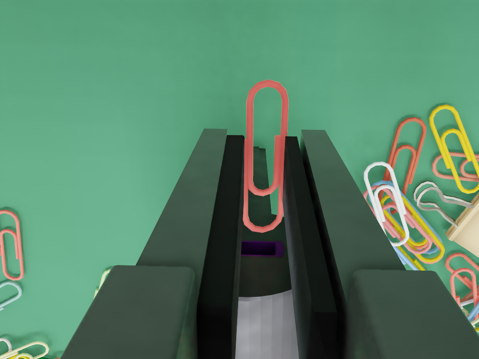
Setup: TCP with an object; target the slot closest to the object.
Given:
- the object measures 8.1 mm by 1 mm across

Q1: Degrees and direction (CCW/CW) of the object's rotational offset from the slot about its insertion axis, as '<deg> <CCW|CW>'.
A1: 15.2 CCW

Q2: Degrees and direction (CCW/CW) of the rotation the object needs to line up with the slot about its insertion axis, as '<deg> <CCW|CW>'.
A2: 15.2 CW

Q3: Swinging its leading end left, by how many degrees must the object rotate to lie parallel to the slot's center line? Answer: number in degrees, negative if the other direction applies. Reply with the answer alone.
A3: -0.6

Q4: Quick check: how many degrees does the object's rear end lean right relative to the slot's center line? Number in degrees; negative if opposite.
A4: +0.6

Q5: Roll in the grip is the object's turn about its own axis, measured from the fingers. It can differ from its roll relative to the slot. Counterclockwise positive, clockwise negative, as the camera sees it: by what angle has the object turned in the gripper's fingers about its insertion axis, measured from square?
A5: 13.5°

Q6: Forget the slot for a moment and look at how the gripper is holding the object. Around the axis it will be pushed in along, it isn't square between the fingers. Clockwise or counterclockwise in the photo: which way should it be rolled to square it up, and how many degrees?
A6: clockwise, 13.5 degrees

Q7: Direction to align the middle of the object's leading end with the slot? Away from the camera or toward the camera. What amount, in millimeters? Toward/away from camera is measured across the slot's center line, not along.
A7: Away, 0.1 mm

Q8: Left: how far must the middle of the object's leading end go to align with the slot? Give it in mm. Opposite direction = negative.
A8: +2.9

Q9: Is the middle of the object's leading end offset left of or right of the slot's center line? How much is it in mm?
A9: Right, 2.9 mm

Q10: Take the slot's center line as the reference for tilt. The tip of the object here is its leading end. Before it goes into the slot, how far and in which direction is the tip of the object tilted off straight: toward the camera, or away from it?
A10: 5.5° toward the camera

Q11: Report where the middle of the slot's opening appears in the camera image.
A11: (247,248)

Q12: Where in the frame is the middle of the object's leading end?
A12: (262,232)

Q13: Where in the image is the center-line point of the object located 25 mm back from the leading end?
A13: (265,95)

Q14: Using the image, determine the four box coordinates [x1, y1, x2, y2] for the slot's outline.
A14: [215, 241, 277, 255]

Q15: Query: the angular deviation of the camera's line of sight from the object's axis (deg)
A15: 64.6°

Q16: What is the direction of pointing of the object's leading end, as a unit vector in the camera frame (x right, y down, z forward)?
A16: [0.00, 0.95, 0.32]

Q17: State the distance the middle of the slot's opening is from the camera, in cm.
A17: 8.8 cm

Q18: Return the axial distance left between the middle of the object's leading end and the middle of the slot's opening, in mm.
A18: 3.4 mm

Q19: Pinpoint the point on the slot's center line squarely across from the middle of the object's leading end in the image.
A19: (246,232)

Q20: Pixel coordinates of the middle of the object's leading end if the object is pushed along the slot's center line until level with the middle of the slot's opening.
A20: (262,248)

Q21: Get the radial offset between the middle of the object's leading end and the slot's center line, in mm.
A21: 2.9 mm
